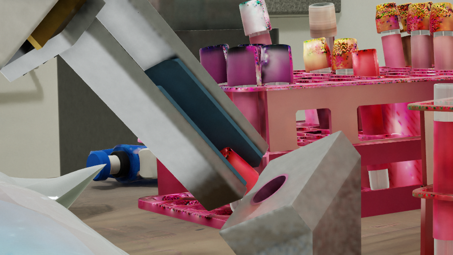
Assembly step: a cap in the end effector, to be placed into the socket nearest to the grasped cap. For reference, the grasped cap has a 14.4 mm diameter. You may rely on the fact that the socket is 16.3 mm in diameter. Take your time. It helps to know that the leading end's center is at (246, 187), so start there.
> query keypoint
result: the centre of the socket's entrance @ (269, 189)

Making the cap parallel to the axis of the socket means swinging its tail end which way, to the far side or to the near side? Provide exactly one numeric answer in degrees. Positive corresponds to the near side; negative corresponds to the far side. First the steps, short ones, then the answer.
If it were straight, the cap would be seen about 74° from end-on
It's seen about 73° from end-on
Its tail end leans 74 - 73 = 1° to the near side, so its leading end points to the far side
Answer: -1

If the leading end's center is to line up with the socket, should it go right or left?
Right

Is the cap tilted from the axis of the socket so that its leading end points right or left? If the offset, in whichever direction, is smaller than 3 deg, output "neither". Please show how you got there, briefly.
Leading end at (246, 187)
10 mm back along its center line: (228, 170)
If it were straight, that would be at (230, 167)
The difference has a component of 3.5 px left
At about 2.55 px/mm, that's 3.5 / 2.55 = 1.4 mm
Its tail end leans asin(1.4 / 10) = 8° that way, so its leading end points right
Answer: Right

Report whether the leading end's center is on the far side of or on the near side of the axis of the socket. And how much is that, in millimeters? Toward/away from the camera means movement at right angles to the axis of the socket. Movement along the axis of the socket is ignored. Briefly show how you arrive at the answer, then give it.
Leading end at (246, 187), socket at (269, 189)
Gap along the axis ≈ 7.4 mm
Pushed straight in, it lands at (257, 201)
Its miss has a component of 2.0 px to the near side
Scale that way ≈ 0.74 px/mm
Offset = 2.0 / 0.74 = 2.7 mm
Answer: 2.7 mm to the near side

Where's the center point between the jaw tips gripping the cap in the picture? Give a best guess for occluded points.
(237, 177)

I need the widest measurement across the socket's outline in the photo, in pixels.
41

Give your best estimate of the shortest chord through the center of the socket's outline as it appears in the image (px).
12

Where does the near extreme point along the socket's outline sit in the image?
(273, 193)
